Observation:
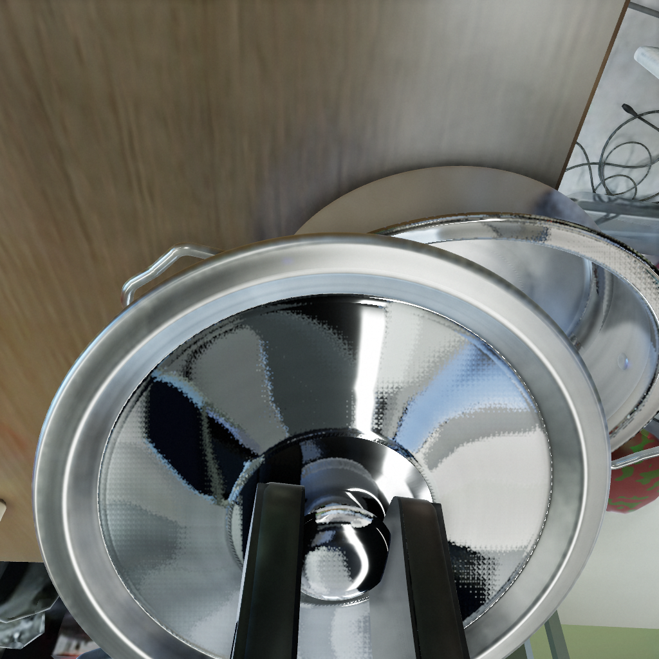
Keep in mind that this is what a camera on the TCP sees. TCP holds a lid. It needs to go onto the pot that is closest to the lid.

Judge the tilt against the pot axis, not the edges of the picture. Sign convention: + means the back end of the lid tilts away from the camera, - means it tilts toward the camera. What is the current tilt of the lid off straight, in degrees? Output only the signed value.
-25.2
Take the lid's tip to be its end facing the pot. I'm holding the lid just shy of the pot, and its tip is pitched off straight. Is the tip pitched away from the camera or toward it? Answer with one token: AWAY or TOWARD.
AWAY
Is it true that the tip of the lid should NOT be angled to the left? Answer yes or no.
yes
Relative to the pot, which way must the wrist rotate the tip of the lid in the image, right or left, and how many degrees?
Right, 8.8 degrees
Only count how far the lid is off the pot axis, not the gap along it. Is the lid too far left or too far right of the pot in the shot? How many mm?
Left, 24.3 mm
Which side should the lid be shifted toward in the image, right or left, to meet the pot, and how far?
Right, 24.3 mm
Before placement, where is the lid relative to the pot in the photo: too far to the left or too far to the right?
It's too far to the left.
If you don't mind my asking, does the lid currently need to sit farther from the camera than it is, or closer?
farther
